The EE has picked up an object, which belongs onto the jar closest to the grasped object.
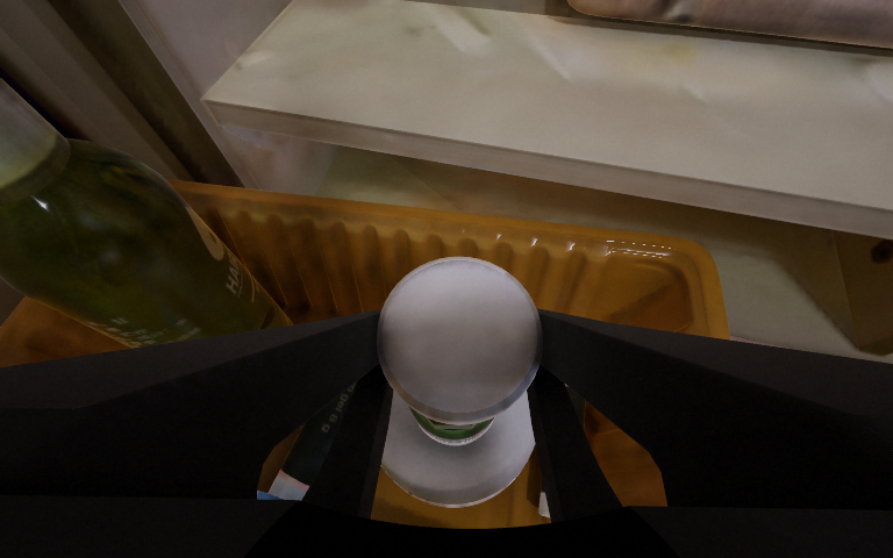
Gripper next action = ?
Swing the object's tail end 7° away from the camera, pivoting on its leading end. Shift the object 1.8 mm left and 2.4 mm away from the camera. Then push it straight on.
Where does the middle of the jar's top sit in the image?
(453, 379)
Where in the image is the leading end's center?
(459, 342)
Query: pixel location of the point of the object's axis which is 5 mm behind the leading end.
(458, 336)
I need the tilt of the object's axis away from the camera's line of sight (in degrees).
14
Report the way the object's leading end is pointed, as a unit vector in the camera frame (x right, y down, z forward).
[0.03, 0.40, 0.92]
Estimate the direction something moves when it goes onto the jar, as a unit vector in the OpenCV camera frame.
[0.04, 0.51, 0.86]
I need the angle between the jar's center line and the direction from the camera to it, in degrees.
16
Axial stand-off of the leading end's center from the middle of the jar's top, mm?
34.2 mm
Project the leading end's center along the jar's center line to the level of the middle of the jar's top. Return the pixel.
(460, 387)
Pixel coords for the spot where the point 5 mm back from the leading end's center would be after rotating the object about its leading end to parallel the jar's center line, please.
(458, 333)
